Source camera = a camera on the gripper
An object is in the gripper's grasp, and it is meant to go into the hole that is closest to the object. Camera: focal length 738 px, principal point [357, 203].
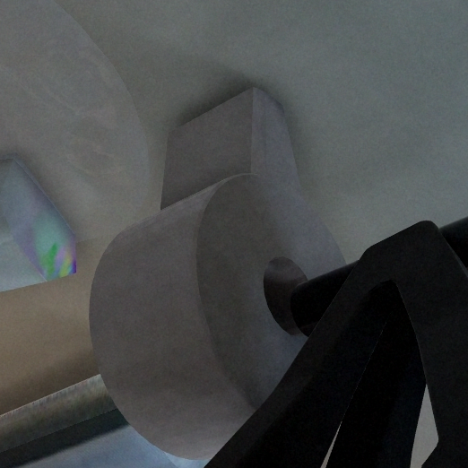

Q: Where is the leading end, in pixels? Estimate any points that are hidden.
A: [310, 311]
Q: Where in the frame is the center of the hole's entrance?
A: [290, 295]
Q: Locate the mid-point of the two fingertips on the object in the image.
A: [415, 254]
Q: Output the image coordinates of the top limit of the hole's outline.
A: [276, 256]
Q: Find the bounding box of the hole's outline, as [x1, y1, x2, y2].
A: [263, 256, 315, 336]
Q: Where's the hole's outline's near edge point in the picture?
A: [266, 303]
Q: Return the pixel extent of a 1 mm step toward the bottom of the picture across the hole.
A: 5.1
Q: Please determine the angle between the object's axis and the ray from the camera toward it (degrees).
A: 52 deg
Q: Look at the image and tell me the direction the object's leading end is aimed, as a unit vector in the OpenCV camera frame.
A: [-0.78, 0.36, 0.51]
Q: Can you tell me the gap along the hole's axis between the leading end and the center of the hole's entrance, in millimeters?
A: 3.0 mm
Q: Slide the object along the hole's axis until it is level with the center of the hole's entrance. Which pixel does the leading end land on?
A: [298, 315]
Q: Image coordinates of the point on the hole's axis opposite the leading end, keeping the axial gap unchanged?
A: [302, 291]
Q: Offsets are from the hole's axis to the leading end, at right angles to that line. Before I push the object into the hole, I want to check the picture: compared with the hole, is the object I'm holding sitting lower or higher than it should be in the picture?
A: lower
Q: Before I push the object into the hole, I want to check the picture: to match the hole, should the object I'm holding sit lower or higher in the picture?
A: higher
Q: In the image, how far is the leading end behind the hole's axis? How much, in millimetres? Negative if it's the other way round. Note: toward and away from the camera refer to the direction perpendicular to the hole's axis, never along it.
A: 0.3
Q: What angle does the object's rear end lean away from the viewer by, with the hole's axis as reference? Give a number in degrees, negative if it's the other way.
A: -4
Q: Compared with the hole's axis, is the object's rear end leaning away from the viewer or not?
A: no
